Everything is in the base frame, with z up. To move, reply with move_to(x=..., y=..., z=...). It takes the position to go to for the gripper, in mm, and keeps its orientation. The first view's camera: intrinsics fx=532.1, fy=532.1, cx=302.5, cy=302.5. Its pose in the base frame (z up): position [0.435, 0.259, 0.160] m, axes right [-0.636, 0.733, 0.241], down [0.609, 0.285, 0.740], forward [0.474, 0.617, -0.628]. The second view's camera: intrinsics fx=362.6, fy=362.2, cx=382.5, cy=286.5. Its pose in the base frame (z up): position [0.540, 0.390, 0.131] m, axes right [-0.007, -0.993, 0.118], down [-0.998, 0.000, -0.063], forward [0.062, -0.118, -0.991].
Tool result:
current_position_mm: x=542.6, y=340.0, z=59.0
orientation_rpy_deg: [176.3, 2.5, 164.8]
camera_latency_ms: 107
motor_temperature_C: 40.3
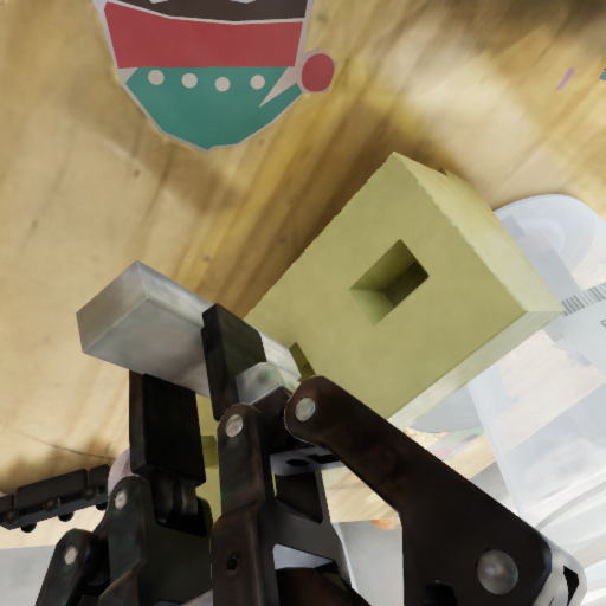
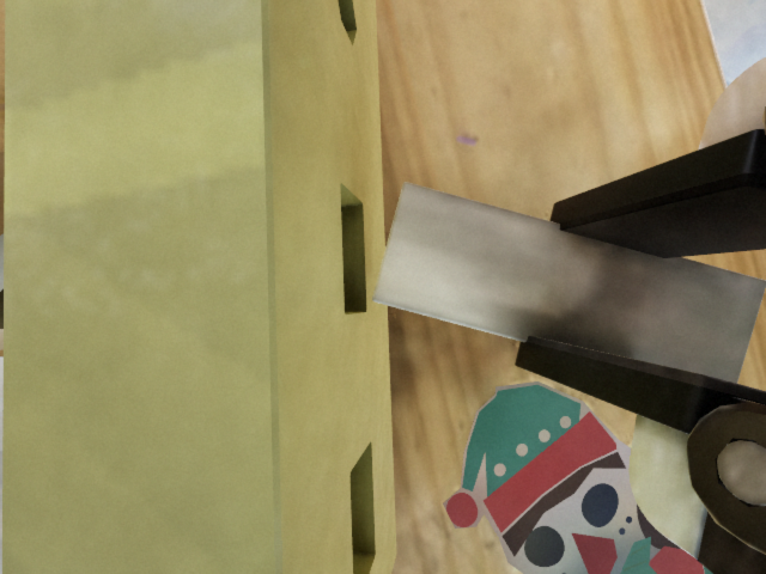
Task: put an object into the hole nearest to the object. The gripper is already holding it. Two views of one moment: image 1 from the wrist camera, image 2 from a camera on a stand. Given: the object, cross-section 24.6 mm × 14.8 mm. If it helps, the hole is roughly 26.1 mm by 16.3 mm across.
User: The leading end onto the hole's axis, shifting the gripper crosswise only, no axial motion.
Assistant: move_to(x=541.0, y=340.5, z=60.4)
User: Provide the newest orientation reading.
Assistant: [176.3, 2.5, 164.8]
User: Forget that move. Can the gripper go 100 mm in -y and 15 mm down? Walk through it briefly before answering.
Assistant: Now at x=542.6, y=340.0, z=59.0
Move by x=0.0, y=-100.0, z=-15.0
x: 542.6 + 0.0 = 542.6
y: 340.0 - 100.0 = 240.0
z: 59.0 - 15.0 = 44.0
Final answer: move_to(x=542.6, y=240.0, z=44.0)
